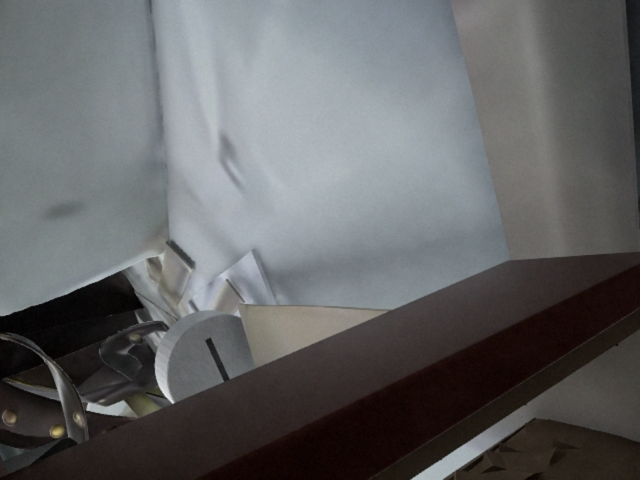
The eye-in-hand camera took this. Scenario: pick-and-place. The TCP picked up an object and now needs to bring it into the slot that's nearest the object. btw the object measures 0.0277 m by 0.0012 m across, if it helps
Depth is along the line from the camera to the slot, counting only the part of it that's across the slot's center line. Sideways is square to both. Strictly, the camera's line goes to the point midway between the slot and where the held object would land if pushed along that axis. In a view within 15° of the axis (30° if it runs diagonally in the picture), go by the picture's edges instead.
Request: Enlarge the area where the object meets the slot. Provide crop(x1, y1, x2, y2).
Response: crop(130, 180, 380, 430)
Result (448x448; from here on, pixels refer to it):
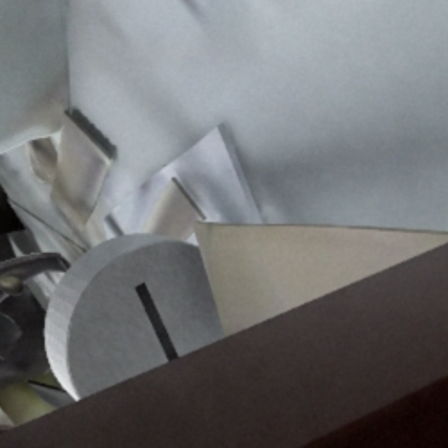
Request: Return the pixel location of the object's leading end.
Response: (210, 277)
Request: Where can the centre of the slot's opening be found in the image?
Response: (164, 338)
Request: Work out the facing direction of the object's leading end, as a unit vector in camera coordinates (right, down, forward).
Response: [-0.40, 0.12, 0.91]
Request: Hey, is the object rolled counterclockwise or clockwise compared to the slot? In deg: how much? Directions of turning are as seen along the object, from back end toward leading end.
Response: Clockwise, 9 degrees
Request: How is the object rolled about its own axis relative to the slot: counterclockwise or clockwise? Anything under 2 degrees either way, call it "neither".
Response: Clockwise
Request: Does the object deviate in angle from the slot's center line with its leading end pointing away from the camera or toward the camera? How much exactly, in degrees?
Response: Away, 9 degrees
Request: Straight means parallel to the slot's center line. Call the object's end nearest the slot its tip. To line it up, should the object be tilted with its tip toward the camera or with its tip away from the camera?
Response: Tilt it 9° with its tip toward the camera.
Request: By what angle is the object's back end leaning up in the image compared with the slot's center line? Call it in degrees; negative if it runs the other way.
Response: +1
